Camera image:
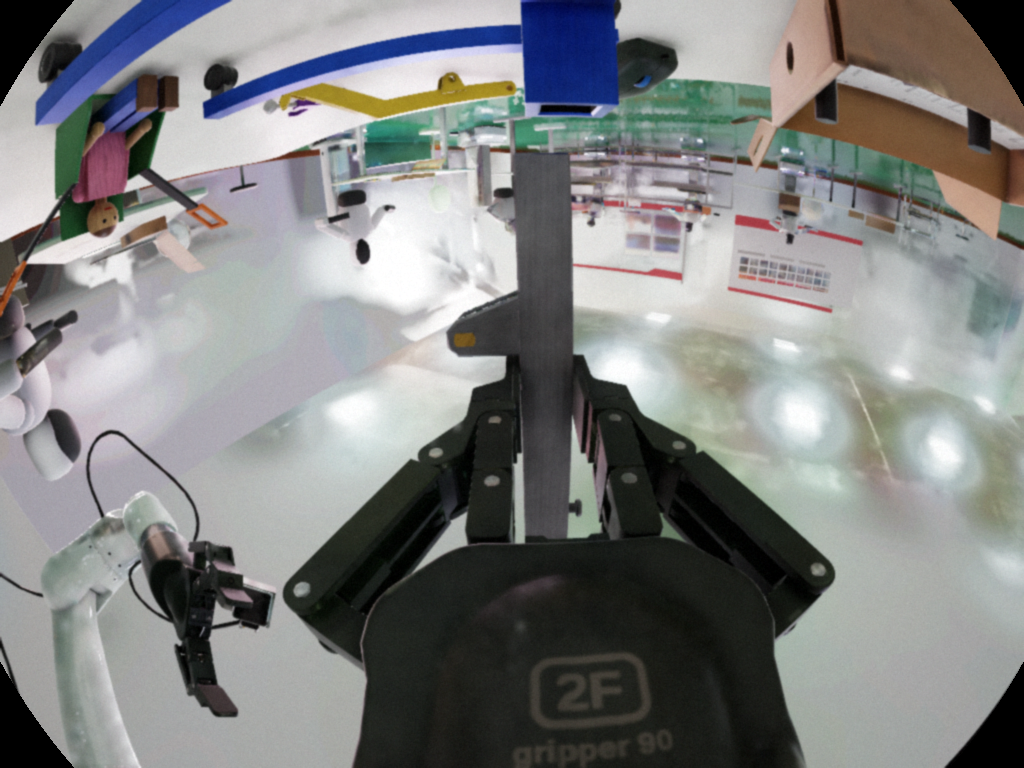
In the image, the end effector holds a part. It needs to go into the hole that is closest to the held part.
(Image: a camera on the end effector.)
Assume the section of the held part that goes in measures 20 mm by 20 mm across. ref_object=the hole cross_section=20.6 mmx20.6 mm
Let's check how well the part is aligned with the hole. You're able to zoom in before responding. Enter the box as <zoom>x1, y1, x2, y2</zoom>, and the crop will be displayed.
<zoom>400, 80, 700, 380</zoom>
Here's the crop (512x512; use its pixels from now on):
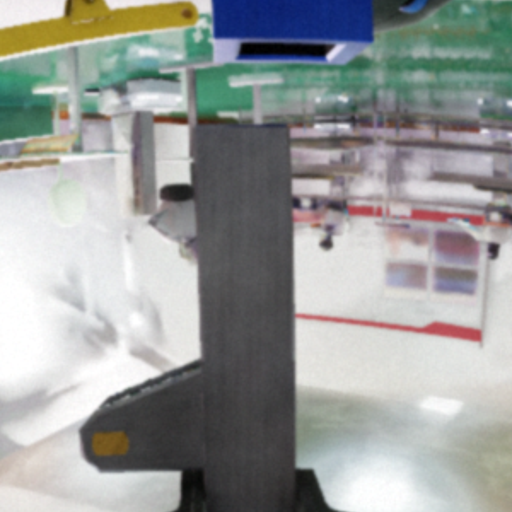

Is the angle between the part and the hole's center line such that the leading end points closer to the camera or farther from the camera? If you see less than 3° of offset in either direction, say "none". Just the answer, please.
Farther

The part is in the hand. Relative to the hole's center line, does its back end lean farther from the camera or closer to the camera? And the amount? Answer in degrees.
Closer, 8.6°

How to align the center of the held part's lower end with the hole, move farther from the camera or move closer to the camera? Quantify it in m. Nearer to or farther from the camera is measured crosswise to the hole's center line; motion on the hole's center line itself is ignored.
Unclear from this view: probably between 0.0000 m and 0.0100 m farther. A closer look or another angle would help.

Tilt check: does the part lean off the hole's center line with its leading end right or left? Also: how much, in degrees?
Left, 0.9°

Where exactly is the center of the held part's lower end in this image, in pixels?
(239, 133)

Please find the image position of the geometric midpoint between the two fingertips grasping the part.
(247, 503)

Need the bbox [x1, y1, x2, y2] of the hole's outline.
[236, 42, 343, 60]

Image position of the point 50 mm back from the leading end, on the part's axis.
(246, 354)

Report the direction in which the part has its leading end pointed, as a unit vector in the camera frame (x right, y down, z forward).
[-0.04, -0.94, -0.34]

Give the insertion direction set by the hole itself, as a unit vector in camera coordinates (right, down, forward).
[-0.04, -0.88, -0.48]

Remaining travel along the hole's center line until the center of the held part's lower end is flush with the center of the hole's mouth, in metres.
0.0194 m

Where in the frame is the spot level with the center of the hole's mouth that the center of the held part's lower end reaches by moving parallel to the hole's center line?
(236, 49)

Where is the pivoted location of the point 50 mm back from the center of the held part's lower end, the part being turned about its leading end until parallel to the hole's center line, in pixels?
(243, 348)
